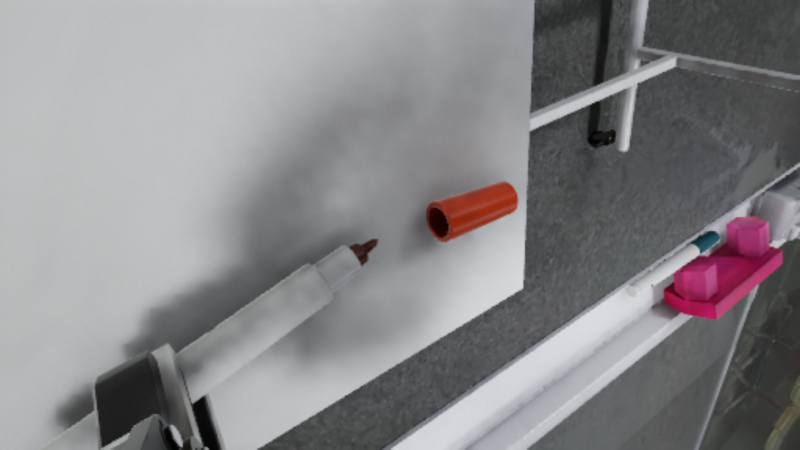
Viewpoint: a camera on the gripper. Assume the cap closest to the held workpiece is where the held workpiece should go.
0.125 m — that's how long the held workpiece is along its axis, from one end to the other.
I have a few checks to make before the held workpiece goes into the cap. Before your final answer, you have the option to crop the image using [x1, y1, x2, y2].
[300, 180, 480, 360]
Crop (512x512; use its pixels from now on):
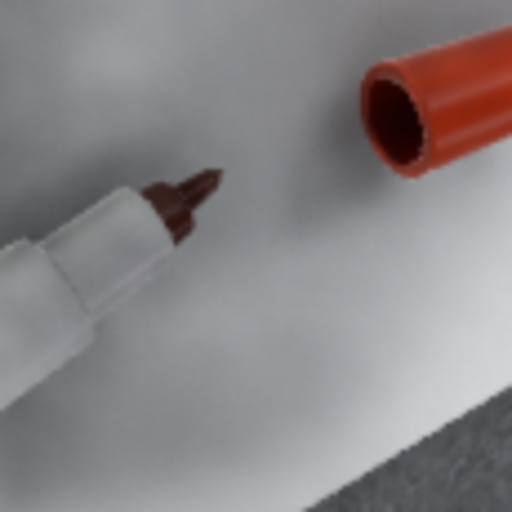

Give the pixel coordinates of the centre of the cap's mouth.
[393, 122]

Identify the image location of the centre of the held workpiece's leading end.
[223, 169]

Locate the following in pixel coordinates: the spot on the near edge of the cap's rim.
[416, 113]

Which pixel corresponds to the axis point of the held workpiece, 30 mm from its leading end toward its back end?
[30, 308]

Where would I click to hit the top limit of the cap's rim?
[378, 80]

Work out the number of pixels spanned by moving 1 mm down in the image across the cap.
7.4

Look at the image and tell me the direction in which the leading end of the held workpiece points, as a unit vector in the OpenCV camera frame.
[0.74, -0.54, 0.40]

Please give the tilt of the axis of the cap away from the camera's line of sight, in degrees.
57°

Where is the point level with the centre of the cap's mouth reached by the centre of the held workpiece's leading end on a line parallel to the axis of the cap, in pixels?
[391, 109]

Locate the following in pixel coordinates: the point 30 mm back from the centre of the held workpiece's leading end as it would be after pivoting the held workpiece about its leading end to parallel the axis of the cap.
[5, 249]

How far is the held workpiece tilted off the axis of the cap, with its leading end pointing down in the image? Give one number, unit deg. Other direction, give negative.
-15

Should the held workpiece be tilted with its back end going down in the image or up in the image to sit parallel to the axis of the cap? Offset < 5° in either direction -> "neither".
up

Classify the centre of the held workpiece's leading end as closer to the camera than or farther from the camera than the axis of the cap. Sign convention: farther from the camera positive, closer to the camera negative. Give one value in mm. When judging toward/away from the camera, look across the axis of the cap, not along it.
-1

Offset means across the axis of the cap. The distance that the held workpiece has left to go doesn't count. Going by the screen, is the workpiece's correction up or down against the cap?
The correction is down on the screen.

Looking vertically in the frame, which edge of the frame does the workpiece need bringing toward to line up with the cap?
The bottom edge

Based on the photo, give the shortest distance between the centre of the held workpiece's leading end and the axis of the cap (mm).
2 mm
